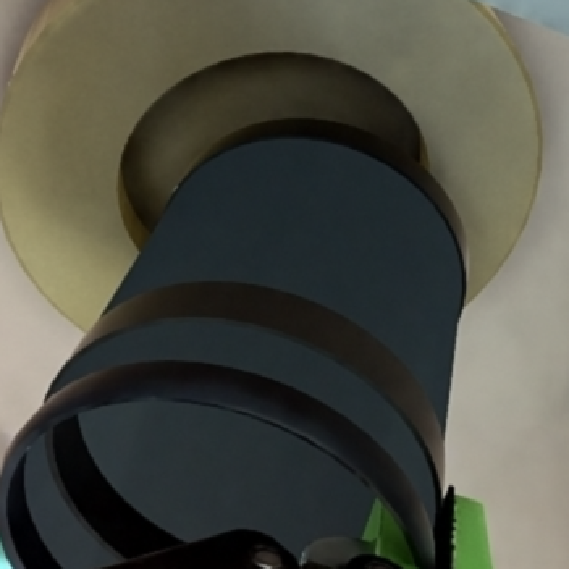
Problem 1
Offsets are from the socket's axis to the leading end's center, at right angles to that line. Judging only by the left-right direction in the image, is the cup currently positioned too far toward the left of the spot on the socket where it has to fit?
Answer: No
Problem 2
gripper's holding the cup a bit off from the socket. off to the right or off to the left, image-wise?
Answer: to the right
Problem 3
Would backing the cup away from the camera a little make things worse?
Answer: Yes
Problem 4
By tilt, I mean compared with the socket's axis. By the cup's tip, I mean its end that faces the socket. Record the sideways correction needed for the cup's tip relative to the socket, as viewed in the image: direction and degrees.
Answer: Left, 17°
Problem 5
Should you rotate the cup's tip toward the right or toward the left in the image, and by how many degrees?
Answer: Toward the left, 17°
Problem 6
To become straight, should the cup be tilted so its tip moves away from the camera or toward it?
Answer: It should be tilted so its tip moves toward the camera.
